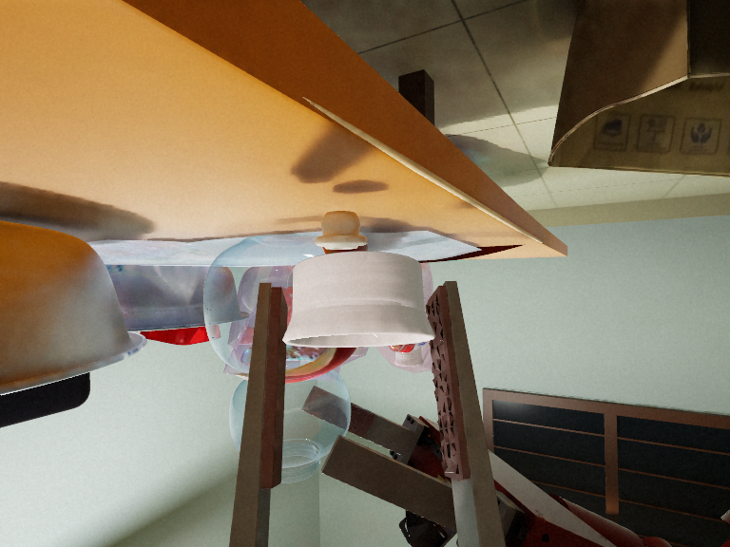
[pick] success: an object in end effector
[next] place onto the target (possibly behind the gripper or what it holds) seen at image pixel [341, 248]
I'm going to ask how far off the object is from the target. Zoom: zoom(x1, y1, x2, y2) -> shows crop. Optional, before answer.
zoom(250, 180, 450, 380)
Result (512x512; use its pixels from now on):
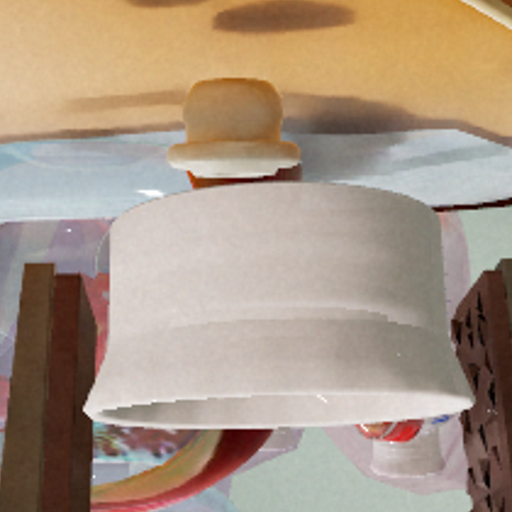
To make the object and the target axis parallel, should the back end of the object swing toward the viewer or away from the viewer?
Away
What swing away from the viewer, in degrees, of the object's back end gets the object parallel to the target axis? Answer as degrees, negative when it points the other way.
13.8
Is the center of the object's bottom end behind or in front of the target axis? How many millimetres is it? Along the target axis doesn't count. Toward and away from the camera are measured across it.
Unclear from this view: somewhere between 17.0 mm in front and 1.0 mm behind. I'd look again from closer, or from another side.
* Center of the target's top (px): (234, 174)
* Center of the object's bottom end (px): (275, 229)
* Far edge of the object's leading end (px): (274, 266)
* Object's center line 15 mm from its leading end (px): (279, 346)
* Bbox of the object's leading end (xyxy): [110, 180, 439, 266]
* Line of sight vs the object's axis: 75.2°
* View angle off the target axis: 86.0°
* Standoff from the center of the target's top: 7.2 mm
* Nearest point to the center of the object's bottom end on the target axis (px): (234, 230)
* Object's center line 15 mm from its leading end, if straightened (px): (277, 347)
